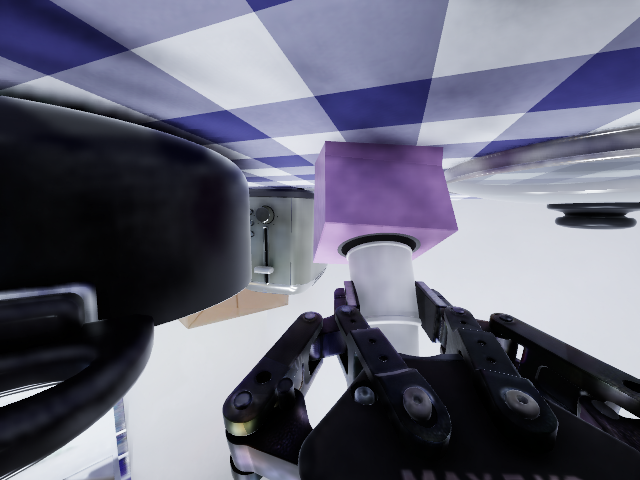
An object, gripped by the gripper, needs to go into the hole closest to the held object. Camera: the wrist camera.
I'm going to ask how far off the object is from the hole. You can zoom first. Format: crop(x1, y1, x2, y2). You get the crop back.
crop(290, 210, 470, 390)
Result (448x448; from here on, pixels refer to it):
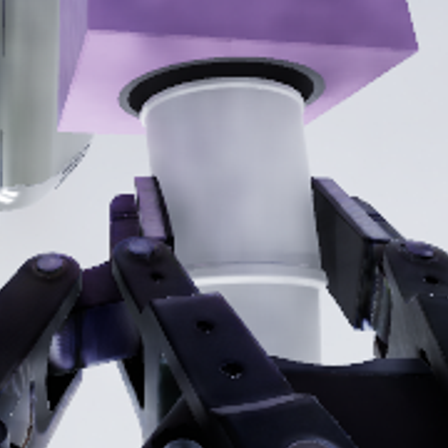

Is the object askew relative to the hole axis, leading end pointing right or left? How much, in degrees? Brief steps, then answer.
Leading end at [220, 110]
50 mm back along its center line: [240, 293]
If it were straight, that would be at [238, 293]
The difference has a component of 2.6 px right
At about 4.07 px/mm, that's 2.6 / 4.07 = 0.6 mm
Its back end leans asin(0.6 / 50) = 1° that way, so its leading end points left
Final answer: 1° left

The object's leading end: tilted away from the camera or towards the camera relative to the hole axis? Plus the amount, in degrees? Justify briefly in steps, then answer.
If it were straight, the object would be seen about 71° from end-on
It's seen about 67° from end-on
Its back end leans 71 - 67 = 4° towards the camera, so its leading end points away from the camera
Final answer: 4° away

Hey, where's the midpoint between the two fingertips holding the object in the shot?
[227, 204]

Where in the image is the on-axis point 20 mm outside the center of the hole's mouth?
[224, 165]

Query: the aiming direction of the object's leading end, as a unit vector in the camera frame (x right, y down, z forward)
[0.01, -0.89, 0.45]

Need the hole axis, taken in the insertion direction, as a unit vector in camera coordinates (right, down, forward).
[0.01, -0.92, 0.40]

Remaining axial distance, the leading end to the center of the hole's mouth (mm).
2.8 mm

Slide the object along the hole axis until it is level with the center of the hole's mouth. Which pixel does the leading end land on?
[219, 101]
